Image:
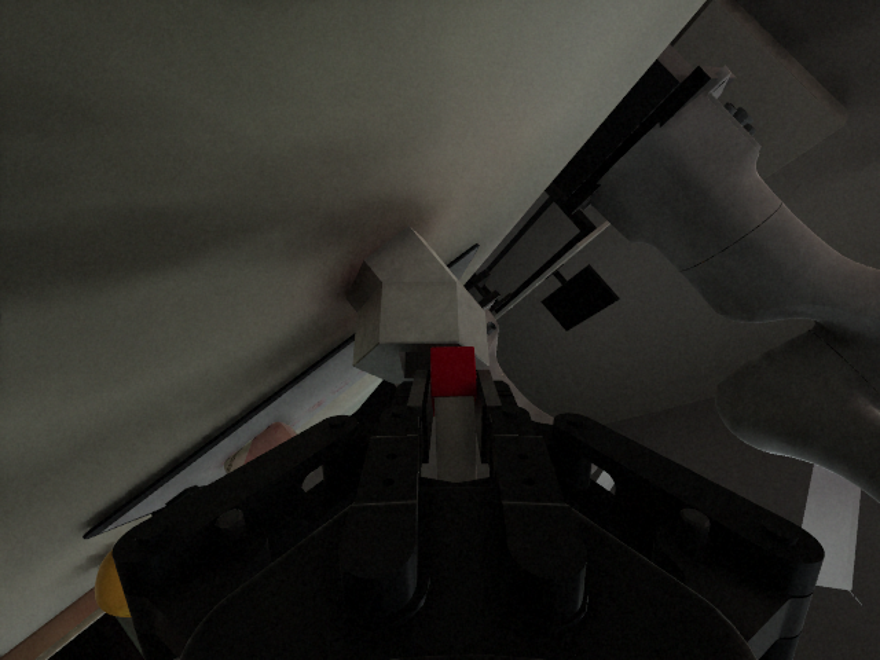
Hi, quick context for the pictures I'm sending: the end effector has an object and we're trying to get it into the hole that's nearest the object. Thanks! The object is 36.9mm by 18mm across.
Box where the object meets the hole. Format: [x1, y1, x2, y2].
[320, 240, 570, 490]
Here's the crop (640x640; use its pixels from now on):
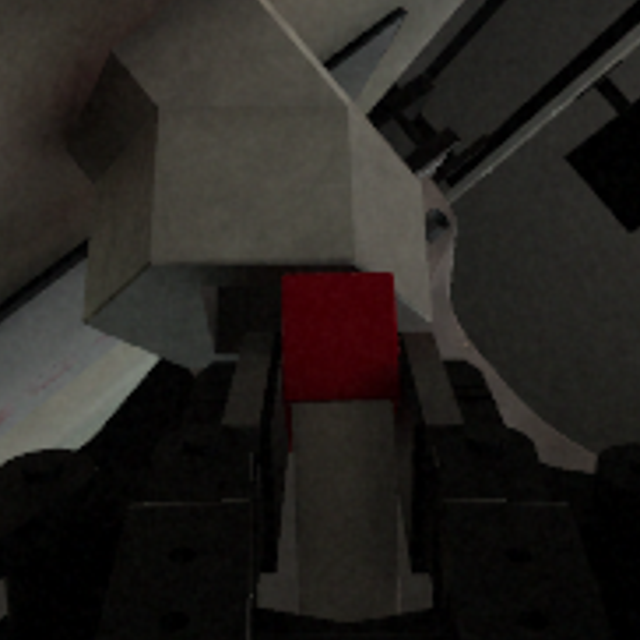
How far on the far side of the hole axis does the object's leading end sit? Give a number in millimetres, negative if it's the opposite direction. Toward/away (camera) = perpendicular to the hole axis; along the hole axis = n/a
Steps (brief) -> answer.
Leading end at [335, 312], hole at [257, 323]
Gap along the axis ≈ 2.9 mm
Pushed straight in, it lands at [334, 297]
Its miss has a component of 25.2 px to the near side
Scale that way ≈ 1.9 px/mm
Offset = 25.2 / 1.9 = 13.3 mm
=> -13.3
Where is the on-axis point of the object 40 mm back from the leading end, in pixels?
[344, 551]
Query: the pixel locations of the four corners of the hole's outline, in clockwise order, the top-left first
[199, 286], [309, 285], [305, 353], [214, 354]
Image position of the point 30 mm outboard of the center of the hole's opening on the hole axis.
[256, 484]
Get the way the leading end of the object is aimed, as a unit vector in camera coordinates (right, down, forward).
[-0.02, -0.90, 0.43]
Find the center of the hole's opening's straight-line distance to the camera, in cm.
18.0 cm
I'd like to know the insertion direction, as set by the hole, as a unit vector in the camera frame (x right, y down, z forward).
[-0.02, -0.90, 0.43]
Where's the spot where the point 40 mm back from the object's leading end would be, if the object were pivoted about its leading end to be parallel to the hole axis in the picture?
[342, 551]
